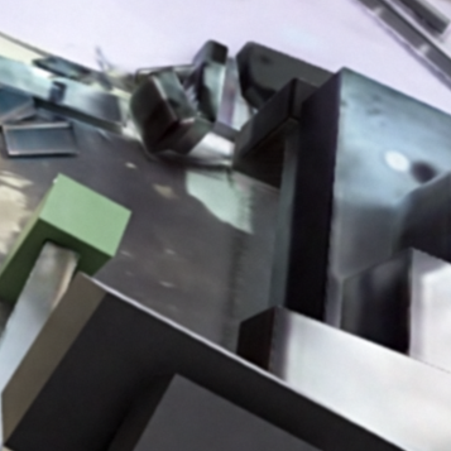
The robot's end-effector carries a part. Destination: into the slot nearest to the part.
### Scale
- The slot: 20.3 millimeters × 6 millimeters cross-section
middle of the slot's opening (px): x=61, y=249
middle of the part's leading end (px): x=62, y=250
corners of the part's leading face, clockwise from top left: x=47, y=240, x=80, y=254, x=76, y=260, x=44, y=246
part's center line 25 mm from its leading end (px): x=46, y=286
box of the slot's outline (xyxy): [41, 237, 82, 262]
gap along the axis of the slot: 1.5 mm
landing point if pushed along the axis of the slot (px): x=63, y=247
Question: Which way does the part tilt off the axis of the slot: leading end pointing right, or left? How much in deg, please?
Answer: 0.1° left
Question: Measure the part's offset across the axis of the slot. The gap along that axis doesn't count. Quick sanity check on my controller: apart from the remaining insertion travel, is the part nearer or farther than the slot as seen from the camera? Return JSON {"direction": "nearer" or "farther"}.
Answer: {"direction": "nearer"}
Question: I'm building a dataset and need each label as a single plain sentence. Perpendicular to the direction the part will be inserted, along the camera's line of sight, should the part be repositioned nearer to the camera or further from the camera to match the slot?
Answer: It should be repositioned further from the camera.
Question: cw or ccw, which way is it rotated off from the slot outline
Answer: ccw
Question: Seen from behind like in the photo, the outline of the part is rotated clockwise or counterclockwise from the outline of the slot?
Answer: counterclockwise
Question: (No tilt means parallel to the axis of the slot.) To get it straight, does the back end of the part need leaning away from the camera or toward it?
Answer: Away from the camera
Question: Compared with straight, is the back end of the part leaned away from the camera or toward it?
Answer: Toward the camera
